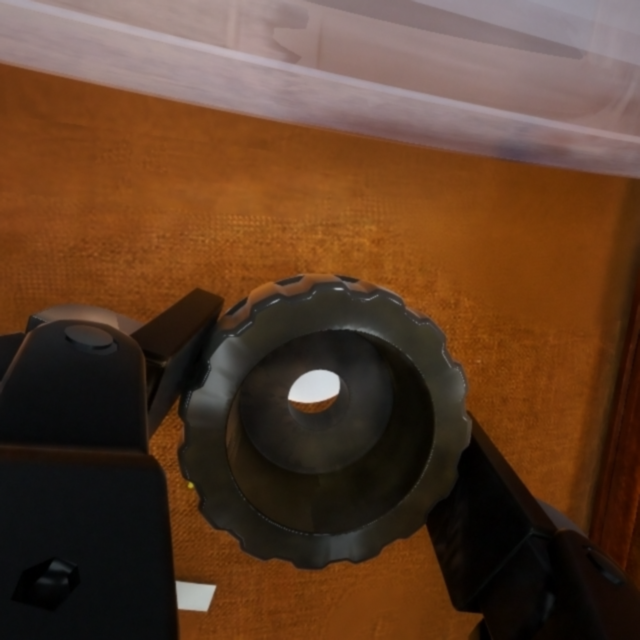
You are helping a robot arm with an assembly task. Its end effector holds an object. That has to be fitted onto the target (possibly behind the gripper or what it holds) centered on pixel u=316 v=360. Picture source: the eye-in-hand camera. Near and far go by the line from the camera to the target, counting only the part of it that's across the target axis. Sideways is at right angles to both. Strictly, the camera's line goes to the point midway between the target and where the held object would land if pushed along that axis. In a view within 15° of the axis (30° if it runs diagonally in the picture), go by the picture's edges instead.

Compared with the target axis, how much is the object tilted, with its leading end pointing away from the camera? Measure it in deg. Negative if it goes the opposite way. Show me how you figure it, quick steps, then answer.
If it were straight, the object would be seen about 20° from end-on
It's seen about 19° from end-on
Its rear end leans 20 - 19 = 1° towards the camera, so its leading end points away from the camera
Final answer: 1
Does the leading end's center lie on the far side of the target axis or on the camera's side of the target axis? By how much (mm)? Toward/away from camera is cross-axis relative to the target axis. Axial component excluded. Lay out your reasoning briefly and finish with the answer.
Leading end at (312, 385), target at (316, 360)
Gap along the axis ≈ 3.3 mm
Pushed straight on, it lands at (310, 381)
Its miss has a component of 16.1 px away from the camera
Scale that way ≈ 3.36 px/mm
Offset = 16.1 / 3.36 = 4.8 mm
Final answer: Far side, 4.8 mm
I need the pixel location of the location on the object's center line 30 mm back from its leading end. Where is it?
(333, 432)
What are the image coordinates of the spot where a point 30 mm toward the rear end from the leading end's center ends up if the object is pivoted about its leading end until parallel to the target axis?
(334, 435)
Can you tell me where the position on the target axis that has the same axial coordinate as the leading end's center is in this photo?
(318, 363)
